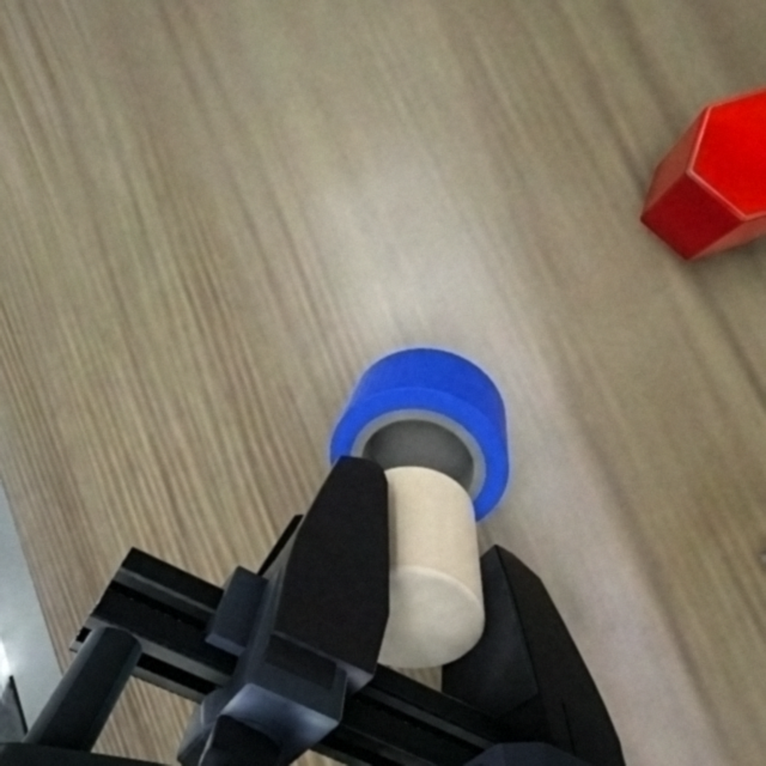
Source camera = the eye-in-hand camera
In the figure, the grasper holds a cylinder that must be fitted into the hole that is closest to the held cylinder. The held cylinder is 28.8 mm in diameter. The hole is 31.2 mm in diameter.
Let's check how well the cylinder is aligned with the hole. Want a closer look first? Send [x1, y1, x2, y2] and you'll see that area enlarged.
[170, 220, 570, 620]
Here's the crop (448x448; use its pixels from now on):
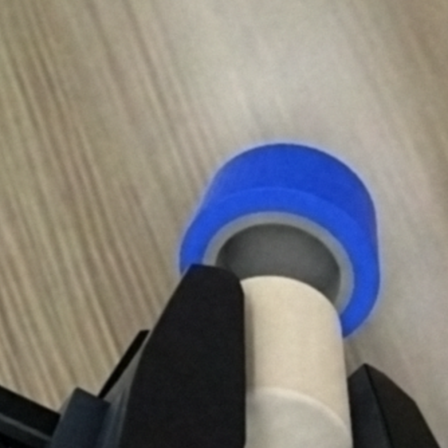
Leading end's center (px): [271, 328]
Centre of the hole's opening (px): [276, 277]
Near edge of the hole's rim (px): [286, 224]
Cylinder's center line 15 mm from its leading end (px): [269, 384]
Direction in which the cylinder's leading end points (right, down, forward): [0.08, -0.48, 0.87]
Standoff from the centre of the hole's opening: 0.0228 m
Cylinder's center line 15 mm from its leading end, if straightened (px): [261, 382]
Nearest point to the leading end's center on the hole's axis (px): [264, 341]
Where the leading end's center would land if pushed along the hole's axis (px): [283, 266]
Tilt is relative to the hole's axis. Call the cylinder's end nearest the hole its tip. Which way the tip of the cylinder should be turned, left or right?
It should be turned to the right.
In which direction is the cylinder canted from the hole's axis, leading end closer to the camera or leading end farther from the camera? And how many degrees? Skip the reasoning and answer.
1° closer
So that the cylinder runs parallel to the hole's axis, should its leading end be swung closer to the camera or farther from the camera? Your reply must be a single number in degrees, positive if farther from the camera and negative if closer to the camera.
1
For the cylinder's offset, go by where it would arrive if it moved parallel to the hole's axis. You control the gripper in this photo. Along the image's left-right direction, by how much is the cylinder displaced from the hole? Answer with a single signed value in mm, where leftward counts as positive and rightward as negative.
-1.0 mm
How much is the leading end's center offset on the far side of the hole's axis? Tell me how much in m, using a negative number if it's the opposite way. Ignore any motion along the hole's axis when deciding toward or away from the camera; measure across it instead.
-0.0038
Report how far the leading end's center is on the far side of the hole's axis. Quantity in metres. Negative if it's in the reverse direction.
-0.0038
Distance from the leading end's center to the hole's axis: 0.0039 m
